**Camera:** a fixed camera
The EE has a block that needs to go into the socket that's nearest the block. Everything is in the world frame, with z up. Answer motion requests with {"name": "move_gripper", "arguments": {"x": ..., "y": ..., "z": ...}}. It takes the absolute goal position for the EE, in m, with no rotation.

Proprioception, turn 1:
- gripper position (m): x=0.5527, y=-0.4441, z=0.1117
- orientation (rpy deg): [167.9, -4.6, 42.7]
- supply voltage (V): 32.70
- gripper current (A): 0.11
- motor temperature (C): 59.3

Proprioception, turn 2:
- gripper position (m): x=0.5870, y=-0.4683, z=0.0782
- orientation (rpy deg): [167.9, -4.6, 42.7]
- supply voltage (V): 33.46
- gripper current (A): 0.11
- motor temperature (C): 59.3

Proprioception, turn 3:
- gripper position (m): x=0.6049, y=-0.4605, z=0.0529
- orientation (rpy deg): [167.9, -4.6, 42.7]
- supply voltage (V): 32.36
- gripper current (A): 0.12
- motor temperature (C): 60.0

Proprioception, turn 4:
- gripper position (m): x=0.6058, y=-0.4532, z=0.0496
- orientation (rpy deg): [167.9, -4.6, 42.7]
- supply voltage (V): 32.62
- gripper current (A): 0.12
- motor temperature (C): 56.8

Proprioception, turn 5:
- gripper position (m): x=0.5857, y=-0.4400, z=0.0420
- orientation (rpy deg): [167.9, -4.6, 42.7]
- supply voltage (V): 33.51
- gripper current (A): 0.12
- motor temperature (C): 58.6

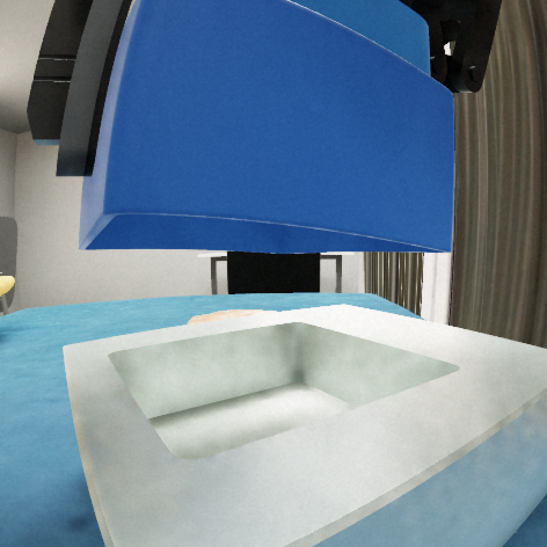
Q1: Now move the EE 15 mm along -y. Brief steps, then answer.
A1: Now at x=0.5857, y=-0.4400, z=0.0420
Move by x=0.0000, y=-0.0150, z=0.0000
x: 0.5857 + 0.0000 = 0.5857
y: -0.4400 - 0.0150 = -0.4550
z: 0.0420 + 0.0000 = 0.0420
=> {"name": "move_gripper", "arguments": {"x": 0.5857, "y": -0.4550, "z": 0.0420}}
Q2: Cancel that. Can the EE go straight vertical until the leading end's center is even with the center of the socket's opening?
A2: {"name": "move_gripper", "arguments": {"x": 0.5857, "y": -0.4400, "z": 0.0144}}
